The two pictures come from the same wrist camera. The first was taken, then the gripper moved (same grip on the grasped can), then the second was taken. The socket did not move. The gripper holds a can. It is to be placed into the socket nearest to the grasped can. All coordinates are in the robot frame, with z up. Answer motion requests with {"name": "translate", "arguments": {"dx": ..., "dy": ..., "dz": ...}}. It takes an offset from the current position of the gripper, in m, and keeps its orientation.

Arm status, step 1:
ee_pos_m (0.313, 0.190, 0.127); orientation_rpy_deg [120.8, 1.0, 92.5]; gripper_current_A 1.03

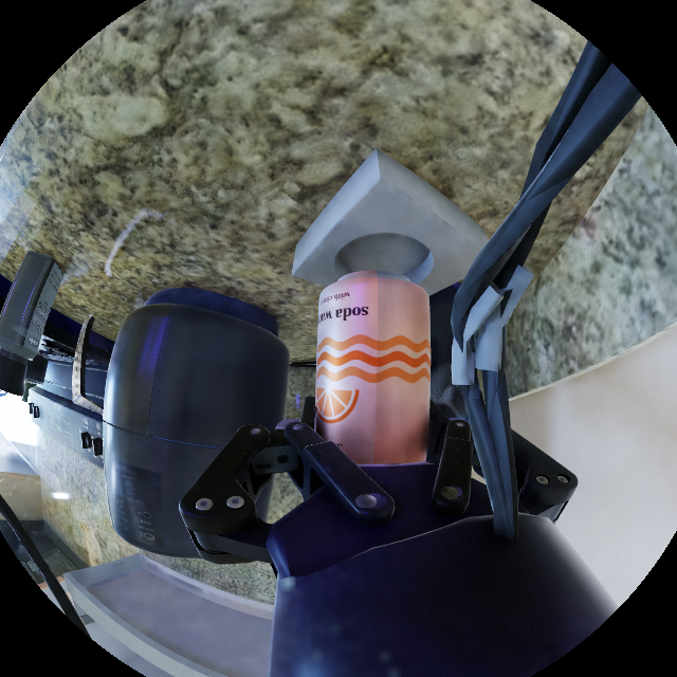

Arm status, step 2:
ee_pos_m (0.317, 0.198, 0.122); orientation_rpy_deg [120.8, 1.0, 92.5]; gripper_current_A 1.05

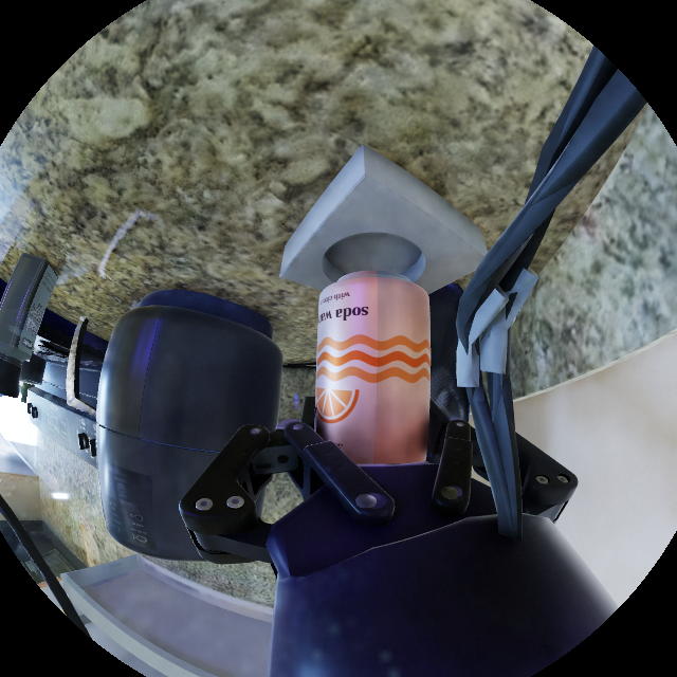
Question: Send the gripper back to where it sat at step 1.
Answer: {"name": "translate", "arguments": {"dx": -0.004, "dy": -0.008, "dz": 0.005}}

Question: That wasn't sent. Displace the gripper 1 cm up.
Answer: {"name": "translate", "arguments": {"dx": 0.000, "dy": 0.000, "dz": 0.010}}

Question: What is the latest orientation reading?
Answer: [120.8, 1.0, 92.5]
